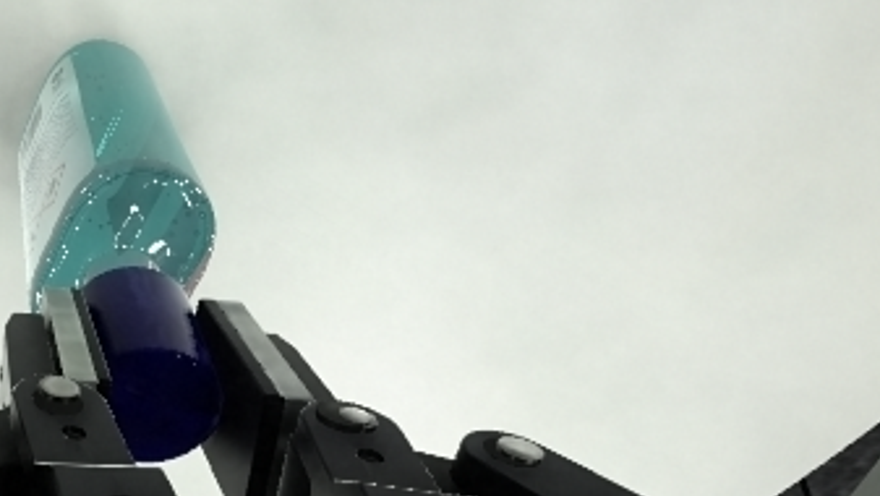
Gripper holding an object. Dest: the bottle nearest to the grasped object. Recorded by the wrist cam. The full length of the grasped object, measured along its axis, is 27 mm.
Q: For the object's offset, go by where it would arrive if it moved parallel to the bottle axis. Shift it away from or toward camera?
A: Away
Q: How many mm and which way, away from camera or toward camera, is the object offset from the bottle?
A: 2.0 mm toward the camera.
